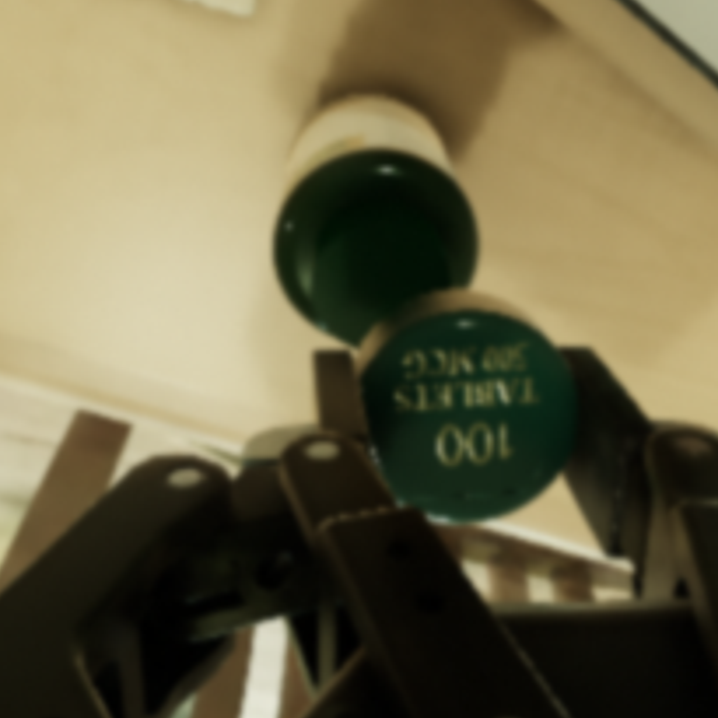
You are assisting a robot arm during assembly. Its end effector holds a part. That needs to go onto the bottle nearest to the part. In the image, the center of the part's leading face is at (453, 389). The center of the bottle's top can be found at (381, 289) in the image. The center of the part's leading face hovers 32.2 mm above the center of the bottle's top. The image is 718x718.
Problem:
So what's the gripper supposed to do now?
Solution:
Swing the part's tail end 2 degrees to the left and 6 degrees further from the camera, pivoting on its leading end. Move the part 10.5 mm to the left and 9.6 mm nearer to the camera. Then guide it straight on.
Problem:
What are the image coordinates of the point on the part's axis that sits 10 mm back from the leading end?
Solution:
(462, 411)
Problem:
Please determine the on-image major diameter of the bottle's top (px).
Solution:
142
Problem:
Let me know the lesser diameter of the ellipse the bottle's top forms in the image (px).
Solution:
131
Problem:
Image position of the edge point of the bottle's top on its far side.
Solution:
(393, 352)
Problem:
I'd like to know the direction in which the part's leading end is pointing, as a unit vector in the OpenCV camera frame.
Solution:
[-0.02, -0.25, 0.97]
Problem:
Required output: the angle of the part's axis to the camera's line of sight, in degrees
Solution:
24
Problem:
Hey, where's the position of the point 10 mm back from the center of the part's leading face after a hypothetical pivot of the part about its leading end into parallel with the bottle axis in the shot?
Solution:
(460, 417)
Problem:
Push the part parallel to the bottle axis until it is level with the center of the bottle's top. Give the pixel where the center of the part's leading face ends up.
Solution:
(435, 319)
